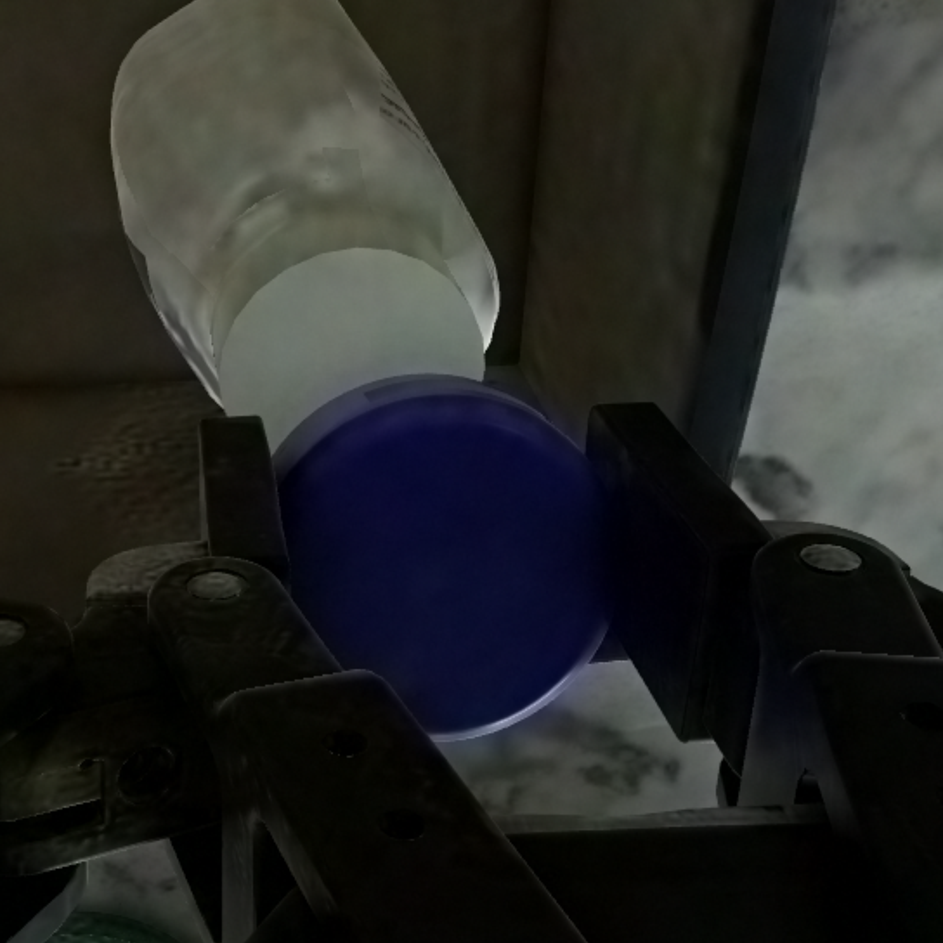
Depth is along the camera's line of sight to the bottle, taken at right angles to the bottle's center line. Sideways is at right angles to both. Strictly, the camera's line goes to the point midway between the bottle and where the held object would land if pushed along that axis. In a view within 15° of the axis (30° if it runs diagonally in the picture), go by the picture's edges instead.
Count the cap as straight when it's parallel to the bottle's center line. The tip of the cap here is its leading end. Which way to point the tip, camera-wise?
Toward the camera.
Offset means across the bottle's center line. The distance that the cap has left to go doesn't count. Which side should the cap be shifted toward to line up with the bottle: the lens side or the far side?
the lens side
